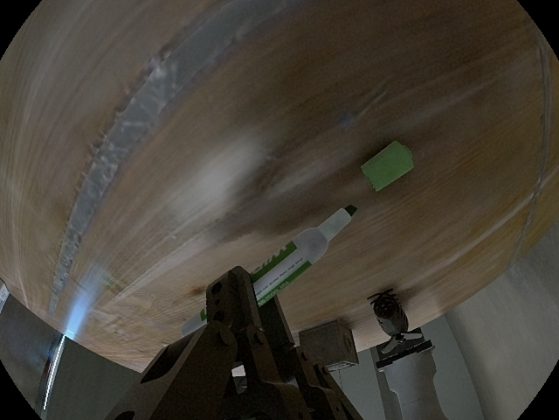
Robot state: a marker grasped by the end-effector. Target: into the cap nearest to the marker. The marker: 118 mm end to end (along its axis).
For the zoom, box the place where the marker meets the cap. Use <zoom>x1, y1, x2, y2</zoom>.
<zoom>290, 120, 410, 240</zoom>
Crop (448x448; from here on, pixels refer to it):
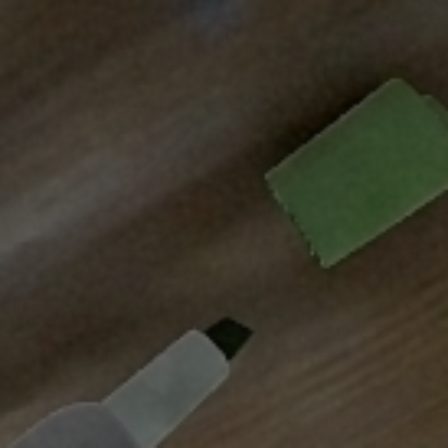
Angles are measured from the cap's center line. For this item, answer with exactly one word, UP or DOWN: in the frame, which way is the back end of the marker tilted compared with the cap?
DOWN
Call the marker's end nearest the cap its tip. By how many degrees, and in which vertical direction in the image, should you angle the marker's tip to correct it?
8° down
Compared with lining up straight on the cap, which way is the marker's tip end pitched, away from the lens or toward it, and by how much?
Away from the lens, 20°
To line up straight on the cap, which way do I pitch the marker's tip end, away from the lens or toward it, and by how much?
Toward the lens, 20°
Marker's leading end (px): x=249, y=323
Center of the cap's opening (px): x=294, y=222
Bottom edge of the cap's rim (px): x=321, y=262
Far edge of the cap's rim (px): x=293, y=225
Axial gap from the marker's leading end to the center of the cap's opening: 13.2 mm
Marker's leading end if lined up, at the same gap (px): x=219, y=274
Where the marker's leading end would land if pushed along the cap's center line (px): x=328, y=270
